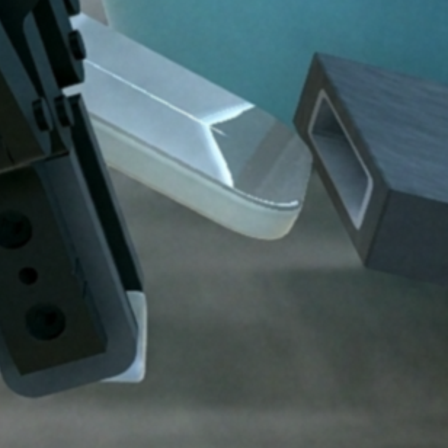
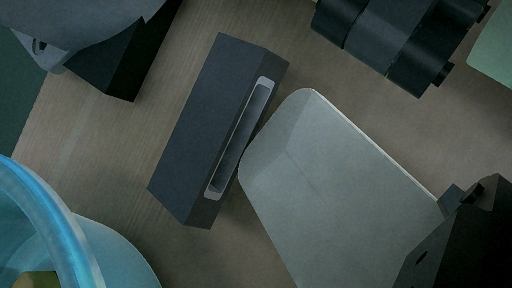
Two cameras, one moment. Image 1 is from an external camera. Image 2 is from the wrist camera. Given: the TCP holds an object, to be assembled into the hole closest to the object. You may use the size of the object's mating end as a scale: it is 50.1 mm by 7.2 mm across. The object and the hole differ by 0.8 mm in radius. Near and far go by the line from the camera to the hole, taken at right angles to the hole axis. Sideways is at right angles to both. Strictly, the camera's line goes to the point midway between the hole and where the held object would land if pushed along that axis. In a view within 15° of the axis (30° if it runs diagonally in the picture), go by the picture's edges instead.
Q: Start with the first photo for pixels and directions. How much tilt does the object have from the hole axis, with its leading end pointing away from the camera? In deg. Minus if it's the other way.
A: -9

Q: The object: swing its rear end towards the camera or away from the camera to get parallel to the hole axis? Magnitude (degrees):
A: Towards, 9°

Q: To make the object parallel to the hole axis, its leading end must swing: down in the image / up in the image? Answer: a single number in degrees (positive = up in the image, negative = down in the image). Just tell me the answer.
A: 15

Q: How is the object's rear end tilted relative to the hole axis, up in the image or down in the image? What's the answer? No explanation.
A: Up

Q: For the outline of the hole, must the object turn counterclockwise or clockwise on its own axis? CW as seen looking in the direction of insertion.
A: Counterclockwise

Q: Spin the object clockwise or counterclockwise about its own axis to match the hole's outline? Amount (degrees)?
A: Counterclockwise, 5°

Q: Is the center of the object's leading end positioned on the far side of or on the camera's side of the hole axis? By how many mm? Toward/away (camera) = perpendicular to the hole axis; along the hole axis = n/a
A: Camera's side, 8.5 mm

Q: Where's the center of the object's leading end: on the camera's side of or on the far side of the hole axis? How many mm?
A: Camera's side, 8.5 mm

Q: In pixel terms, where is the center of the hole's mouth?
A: x=339, y=156

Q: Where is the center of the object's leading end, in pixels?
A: x=301, y=195

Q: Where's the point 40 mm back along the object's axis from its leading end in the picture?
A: x=116, y=96

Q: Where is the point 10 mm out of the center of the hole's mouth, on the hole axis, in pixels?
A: x=290, y=144

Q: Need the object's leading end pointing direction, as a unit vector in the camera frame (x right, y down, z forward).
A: [0.88, 0.47, 0.08]

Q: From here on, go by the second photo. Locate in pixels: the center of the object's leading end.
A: x=269, y=127

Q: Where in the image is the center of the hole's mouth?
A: x=239, y=139

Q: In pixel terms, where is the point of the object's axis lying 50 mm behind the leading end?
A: x=320, y=191

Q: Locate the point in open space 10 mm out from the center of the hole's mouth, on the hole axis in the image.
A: x=252, y=147

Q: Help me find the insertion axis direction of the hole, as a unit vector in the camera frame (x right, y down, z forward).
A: [-0.59, -0.36, 0.73]

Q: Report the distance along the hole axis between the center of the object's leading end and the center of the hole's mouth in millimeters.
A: 7.6 mm

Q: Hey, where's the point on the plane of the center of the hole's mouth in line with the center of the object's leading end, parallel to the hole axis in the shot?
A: x=259, y=121

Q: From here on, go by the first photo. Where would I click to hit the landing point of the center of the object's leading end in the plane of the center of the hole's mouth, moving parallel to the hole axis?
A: x=339, y=204
